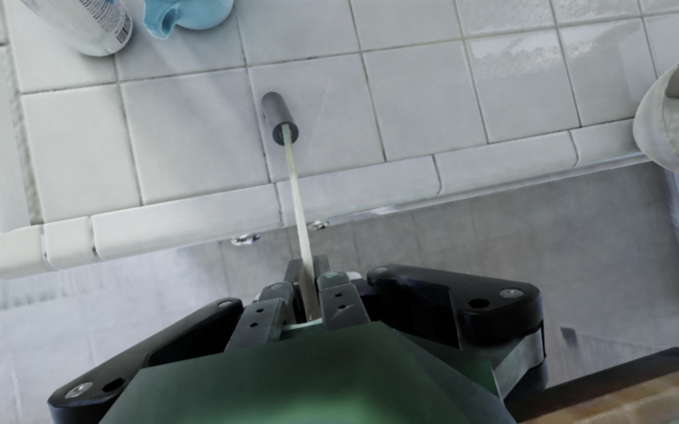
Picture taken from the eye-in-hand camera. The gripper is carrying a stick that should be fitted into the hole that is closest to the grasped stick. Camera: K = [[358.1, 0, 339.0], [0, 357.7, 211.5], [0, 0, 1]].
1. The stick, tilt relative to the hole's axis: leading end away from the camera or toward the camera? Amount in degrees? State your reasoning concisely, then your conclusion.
If it were straight, the stick would be seen about 27° from end-on
It's seen about 33° from end-on
Its back end leans 33 - 27 = 6° away from the camera, so its leading end points toward the camera
=> toward, 6°

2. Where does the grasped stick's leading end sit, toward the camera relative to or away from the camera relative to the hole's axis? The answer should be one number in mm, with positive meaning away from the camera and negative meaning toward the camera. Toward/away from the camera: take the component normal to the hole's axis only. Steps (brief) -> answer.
Leading end at (285, 125), hole at (285, 134)
Gap along the axis ≈ 4.5 mm
Pushed straight in, it lands at (284, 122)
Its miss has a component of 11.2 px toward the camera
Scale that way ≈ 1.25 px/mm
Offset = 11.2 / 1.25 = 9.0 mm
=> -9.0

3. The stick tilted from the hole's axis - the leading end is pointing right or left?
right

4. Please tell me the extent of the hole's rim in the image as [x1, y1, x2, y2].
[279, 129, 291, 138]

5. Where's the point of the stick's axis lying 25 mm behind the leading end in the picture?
(288, 146)

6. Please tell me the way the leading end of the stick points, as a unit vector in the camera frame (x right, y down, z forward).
[-0.19, -0.72, 0.66]
